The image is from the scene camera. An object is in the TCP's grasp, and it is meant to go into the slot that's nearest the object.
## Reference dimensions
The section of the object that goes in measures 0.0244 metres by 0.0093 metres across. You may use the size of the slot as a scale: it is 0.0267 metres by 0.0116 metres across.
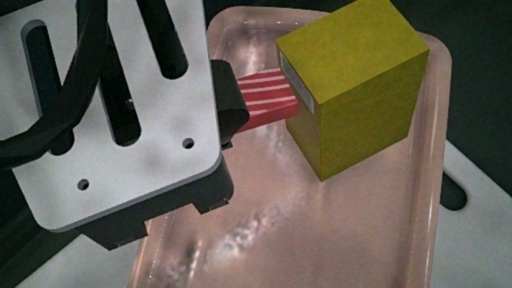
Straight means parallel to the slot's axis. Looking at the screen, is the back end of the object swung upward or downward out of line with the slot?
upward
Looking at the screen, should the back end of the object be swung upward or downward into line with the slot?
downward
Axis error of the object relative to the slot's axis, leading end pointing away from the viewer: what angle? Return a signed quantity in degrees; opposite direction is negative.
0
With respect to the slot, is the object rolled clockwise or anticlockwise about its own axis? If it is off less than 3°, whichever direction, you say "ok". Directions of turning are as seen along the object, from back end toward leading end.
anticlockwise
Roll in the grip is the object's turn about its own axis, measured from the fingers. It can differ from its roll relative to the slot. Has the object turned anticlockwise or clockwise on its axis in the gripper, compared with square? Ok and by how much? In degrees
anticlockwise, 13°
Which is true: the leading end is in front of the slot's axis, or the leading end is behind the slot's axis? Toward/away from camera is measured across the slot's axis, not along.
in front
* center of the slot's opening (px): [296, 82]
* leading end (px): [289, 90]
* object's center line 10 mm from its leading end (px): [268, 96]
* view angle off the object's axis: 78°
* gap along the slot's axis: 5.6 mm
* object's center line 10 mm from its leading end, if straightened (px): [269, 99]
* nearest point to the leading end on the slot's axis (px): [285, 87]
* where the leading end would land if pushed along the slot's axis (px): [300, 84]
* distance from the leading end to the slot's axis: 4.6 mm
